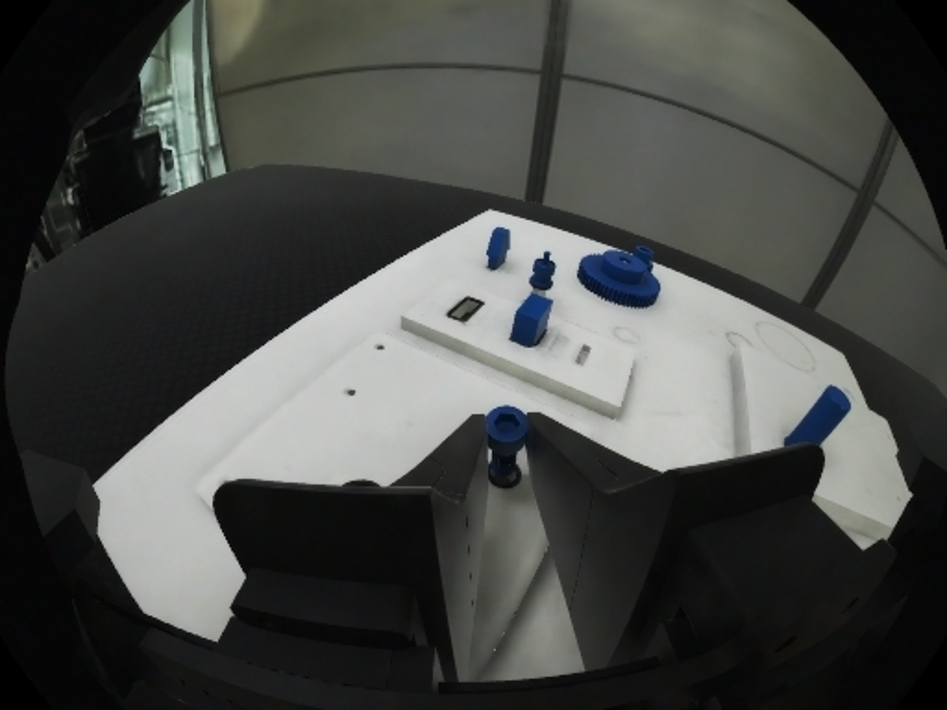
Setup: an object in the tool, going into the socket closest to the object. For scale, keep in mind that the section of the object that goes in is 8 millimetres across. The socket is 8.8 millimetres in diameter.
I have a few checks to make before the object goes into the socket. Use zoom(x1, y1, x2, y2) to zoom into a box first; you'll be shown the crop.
zoom(410, 370, 600, 560)
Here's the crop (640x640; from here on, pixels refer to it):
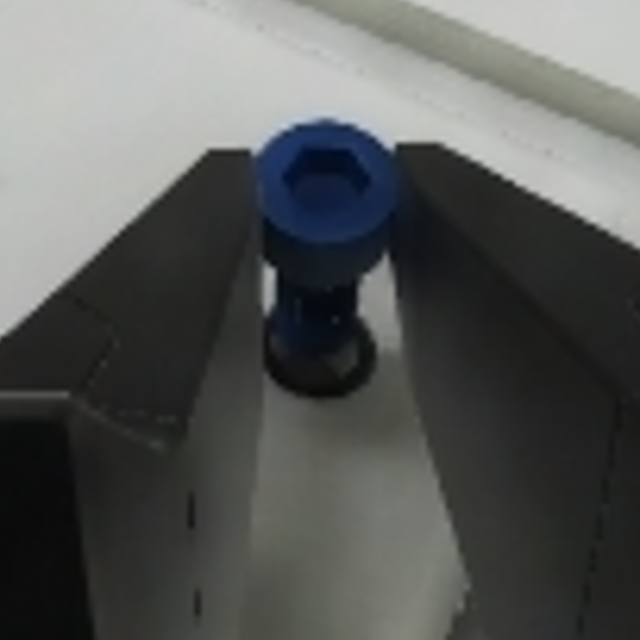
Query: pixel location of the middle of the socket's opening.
(315, 346)
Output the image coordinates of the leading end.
(314, 325)
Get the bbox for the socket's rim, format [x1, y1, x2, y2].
[272, 310, 358, 382]
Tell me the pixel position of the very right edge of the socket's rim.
(358, 357)
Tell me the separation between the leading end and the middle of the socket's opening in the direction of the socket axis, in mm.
1.4
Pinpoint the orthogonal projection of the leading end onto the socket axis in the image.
(318, 338)
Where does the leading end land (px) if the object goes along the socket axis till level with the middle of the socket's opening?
(311, 333)
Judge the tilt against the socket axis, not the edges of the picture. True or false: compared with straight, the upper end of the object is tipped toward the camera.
True
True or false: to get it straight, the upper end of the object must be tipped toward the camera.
False
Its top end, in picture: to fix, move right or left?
right
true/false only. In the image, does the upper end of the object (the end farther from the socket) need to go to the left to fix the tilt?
false
